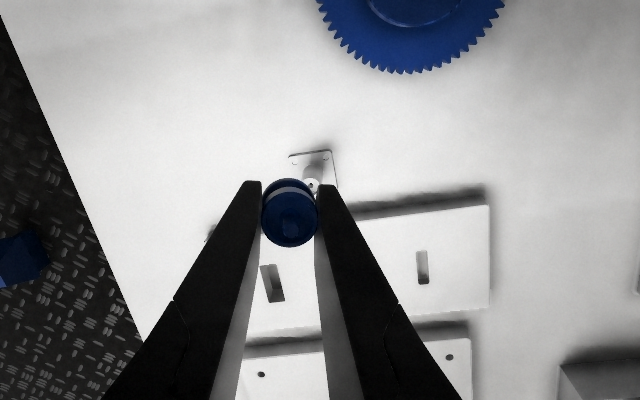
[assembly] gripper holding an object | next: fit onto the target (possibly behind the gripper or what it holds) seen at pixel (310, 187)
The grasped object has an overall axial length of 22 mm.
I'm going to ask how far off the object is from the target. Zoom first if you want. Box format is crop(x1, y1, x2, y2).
crop(210, 80, 400, 270)
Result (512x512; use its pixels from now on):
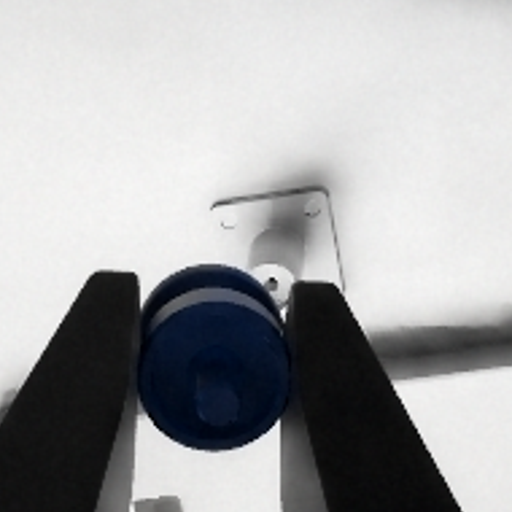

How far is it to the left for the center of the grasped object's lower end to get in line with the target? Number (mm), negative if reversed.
-5.5

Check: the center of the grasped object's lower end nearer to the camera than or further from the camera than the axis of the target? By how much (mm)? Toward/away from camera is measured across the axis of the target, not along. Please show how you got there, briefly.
Leading end at [210, 335], target at [270, 290]
Gap along the axis ≈ 36.1 mm
Pushed straight on, it lands at [244, 226]
Its miss has a component of 56.4 px nearer to the camera
Scale that way ≈ 7.07 px/mm
Offset = 56.4 / 7.07 = 8.0 mm
=> 8.0 mm nearer

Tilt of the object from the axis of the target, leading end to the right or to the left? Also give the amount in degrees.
7° left

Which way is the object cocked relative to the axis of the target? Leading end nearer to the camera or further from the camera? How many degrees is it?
11° further
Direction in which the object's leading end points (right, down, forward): [-0.11, -0.24, 0.96]
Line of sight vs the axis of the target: 21°
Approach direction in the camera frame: [0.05, -0.39, 0.92]
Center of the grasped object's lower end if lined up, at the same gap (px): [245, 416]
